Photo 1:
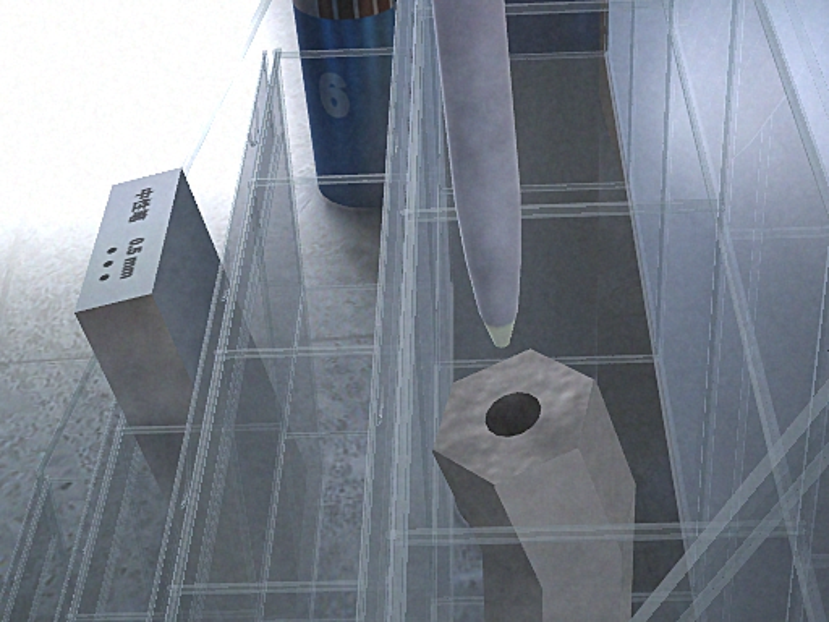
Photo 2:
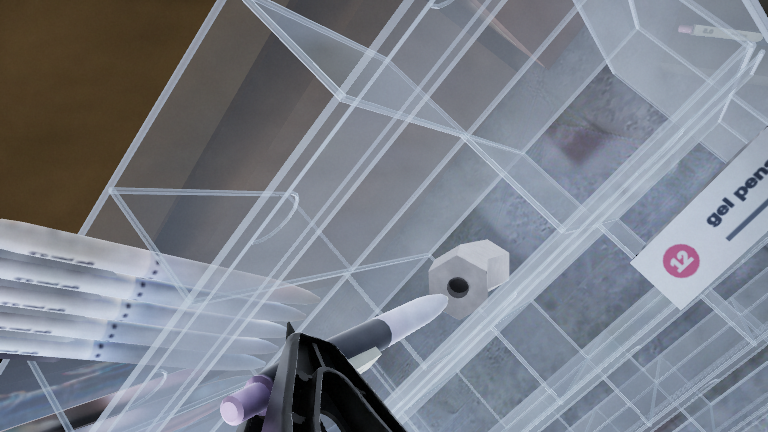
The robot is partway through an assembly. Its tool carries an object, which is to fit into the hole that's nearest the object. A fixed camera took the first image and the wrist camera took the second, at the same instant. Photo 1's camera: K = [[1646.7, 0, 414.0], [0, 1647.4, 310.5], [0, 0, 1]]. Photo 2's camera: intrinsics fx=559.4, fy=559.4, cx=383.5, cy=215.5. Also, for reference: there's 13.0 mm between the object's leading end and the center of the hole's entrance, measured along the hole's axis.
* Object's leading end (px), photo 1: [501, 342]
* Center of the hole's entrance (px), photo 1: [513, 414]
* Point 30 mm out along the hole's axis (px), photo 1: [461, 296]
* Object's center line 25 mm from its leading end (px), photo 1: [490, 224]
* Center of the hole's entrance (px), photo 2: [457, 287]
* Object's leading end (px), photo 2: [445, 298]
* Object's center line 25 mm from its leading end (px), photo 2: [426, 308]
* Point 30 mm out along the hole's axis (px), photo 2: [453, 304]
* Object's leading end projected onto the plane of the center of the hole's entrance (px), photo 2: [447, 291]
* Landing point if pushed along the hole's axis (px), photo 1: [522, 391]
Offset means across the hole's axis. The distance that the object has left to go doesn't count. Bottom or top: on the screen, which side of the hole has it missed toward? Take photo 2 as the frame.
bottom
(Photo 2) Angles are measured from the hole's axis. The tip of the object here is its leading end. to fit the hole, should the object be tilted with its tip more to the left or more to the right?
left
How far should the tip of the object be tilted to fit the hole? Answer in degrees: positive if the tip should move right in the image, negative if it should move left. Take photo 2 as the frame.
-13.1°
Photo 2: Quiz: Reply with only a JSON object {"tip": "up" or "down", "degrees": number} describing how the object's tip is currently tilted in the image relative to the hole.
{"tip": "down", "degrees": 4.3}
